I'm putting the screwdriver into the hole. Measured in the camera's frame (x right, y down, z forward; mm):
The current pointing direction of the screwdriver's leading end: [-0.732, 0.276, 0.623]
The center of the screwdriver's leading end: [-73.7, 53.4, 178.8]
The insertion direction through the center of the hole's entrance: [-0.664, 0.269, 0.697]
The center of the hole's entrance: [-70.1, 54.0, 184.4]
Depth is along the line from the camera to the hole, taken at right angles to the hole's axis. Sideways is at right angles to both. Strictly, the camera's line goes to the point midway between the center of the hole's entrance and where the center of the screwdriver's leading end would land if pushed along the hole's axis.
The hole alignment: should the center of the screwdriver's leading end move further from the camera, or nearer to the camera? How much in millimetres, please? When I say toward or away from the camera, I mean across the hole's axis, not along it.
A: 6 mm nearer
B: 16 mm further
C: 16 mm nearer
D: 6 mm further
D
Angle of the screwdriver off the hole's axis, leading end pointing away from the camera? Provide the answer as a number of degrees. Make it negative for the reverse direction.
-6
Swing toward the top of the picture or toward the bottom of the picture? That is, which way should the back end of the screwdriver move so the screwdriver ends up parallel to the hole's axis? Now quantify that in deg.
Down, 1°
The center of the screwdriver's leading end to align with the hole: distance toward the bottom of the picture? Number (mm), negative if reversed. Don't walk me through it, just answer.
0
